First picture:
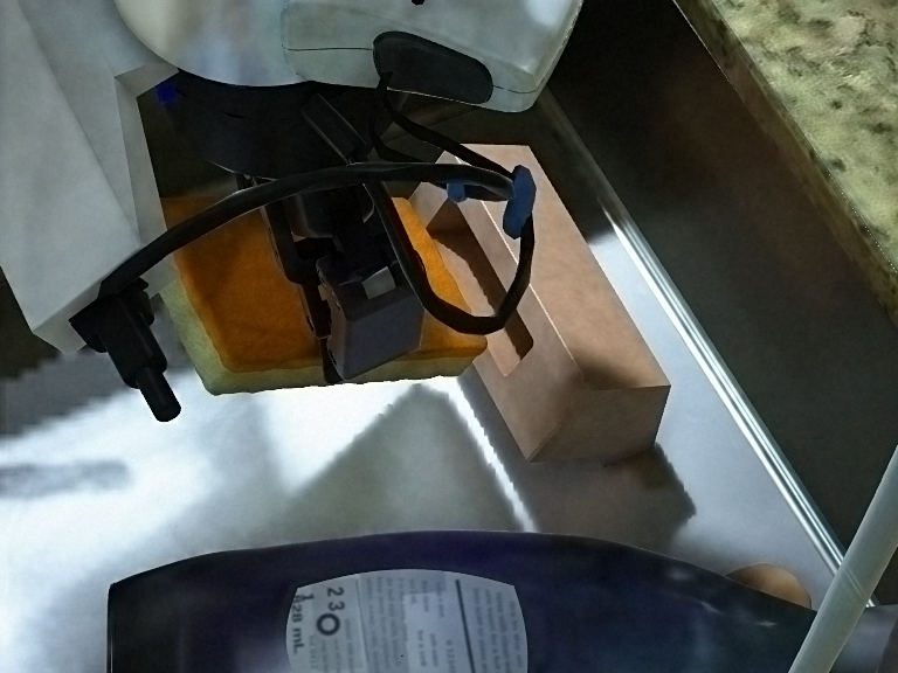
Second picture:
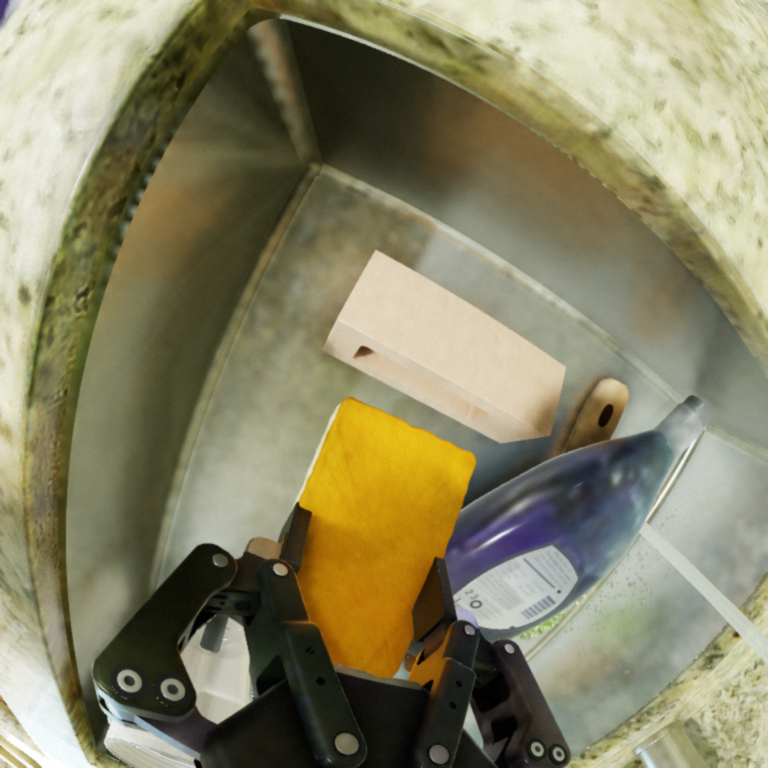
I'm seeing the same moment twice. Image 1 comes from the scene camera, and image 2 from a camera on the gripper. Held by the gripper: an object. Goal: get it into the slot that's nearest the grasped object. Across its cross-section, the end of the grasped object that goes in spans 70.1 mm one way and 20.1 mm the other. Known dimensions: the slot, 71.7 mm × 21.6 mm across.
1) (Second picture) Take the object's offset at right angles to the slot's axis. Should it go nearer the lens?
No

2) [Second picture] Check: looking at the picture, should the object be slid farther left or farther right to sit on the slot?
Farther left

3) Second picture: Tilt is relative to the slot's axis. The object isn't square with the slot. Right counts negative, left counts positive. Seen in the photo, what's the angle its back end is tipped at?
-2°

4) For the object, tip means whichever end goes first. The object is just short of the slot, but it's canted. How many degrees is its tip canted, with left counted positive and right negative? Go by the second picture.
+2°
